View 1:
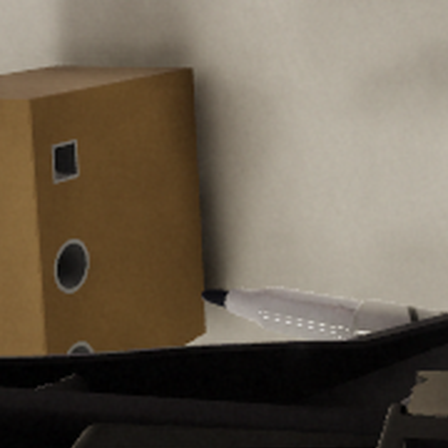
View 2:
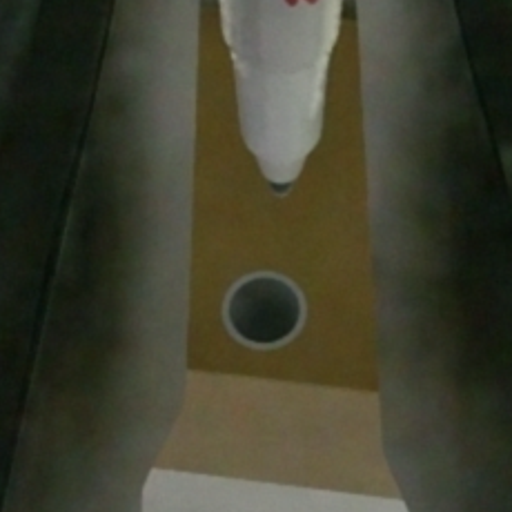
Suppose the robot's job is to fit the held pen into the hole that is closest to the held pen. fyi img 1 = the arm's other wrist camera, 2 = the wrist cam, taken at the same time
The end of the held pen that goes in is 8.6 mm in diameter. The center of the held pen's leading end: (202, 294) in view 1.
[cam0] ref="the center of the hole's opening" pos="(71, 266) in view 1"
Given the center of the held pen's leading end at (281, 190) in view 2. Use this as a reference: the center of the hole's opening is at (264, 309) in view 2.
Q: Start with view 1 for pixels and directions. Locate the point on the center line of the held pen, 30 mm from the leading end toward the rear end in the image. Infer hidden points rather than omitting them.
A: (335, 321)
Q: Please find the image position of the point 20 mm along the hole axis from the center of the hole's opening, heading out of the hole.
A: (153, 275)
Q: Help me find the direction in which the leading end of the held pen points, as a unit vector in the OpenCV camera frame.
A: [-0.84, -0.06, 0.54]
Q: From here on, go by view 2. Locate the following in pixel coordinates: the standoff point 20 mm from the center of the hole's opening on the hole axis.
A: (259, 237)
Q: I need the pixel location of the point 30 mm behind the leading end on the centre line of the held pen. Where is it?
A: (280, 58)
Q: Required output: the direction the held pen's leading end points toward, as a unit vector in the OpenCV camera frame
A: [0.02, 0.48, 0.87]
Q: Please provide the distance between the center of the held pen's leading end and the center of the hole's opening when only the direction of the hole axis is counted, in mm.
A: 31.0 mm
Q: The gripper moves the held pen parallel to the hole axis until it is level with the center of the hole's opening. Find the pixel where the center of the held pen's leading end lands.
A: (285, 309)
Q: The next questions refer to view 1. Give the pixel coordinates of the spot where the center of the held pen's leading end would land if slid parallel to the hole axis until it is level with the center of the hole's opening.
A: (73, 278)
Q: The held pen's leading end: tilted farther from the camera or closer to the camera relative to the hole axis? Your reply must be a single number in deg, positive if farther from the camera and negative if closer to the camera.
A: 5
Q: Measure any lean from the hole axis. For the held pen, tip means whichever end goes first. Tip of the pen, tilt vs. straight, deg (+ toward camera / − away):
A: -5°
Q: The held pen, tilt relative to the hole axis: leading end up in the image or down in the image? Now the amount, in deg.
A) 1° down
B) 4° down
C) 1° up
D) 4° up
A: D
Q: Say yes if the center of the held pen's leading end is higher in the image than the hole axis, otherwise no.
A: no
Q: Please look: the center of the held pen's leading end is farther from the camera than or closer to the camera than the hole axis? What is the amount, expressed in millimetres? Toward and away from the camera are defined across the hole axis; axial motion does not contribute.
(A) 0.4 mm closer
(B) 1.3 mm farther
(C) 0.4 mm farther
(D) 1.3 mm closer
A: B
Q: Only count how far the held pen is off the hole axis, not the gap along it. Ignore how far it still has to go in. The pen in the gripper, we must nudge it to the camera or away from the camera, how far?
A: To the camera, 1.3 mm.
